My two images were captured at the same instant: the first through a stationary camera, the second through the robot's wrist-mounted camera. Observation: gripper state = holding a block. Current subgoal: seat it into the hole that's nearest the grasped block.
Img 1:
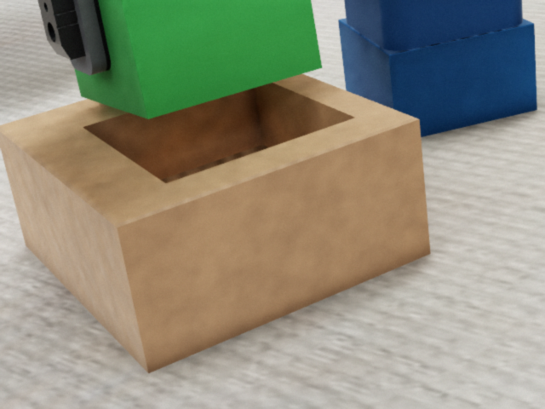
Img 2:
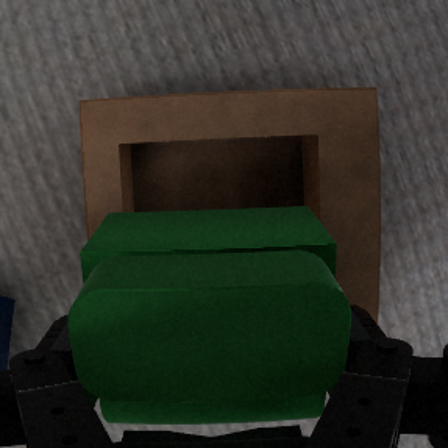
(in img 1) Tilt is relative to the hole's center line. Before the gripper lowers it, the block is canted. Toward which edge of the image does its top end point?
Left
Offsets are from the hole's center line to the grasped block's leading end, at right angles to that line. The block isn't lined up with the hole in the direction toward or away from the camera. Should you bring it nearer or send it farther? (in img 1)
Nearer
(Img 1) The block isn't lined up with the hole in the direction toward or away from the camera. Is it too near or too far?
Too far
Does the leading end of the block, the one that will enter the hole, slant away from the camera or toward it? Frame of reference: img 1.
toward
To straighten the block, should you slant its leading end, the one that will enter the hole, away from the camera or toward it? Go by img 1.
away
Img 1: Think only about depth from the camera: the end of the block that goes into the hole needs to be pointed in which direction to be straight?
Away from the camera
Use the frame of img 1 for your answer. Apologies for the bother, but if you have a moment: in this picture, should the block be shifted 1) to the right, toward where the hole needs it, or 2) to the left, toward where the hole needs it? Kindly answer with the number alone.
1
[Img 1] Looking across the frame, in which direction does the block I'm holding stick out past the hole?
To the left.
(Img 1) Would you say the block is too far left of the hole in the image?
Yes
